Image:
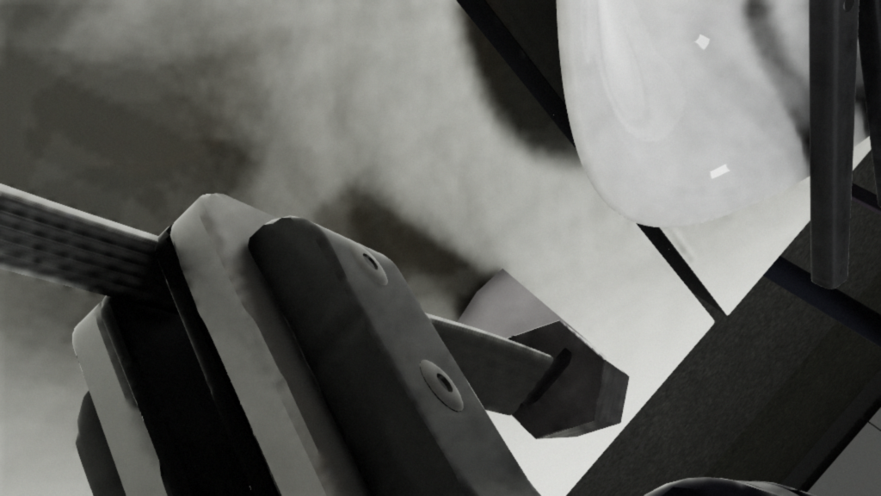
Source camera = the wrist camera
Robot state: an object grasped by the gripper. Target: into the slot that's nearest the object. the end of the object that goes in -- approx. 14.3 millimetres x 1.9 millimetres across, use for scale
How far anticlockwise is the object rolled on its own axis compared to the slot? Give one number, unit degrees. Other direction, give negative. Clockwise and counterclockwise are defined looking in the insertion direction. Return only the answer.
3

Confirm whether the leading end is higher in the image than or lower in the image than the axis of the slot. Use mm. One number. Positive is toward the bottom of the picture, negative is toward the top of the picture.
2.8

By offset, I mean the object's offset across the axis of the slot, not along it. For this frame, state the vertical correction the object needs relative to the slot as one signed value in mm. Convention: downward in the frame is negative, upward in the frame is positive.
+2.8 mm

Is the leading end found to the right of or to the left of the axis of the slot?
Right

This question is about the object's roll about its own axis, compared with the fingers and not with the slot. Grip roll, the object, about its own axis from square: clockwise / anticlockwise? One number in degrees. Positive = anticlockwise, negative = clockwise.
14

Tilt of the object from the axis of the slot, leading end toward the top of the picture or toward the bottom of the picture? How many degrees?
Down, 4 degrees

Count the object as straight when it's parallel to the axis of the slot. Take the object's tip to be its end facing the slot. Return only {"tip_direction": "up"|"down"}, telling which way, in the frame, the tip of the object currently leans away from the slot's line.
{"tip_direction": "down"}

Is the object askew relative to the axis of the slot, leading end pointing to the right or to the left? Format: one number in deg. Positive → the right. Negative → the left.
11

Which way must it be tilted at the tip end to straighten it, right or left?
left

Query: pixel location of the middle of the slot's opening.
(547,378)

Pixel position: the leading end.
(532,386)

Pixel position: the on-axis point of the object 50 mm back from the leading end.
(400,344)

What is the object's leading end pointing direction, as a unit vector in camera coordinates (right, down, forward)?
[0.47, 0.26, 0.84]

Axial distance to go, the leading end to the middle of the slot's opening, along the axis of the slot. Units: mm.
Hard to tell when looking along the axis: probably 13 to 32 mm. A side view would settle it.

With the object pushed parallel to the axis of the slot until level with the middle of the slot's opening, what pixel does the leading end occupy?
(551,391)
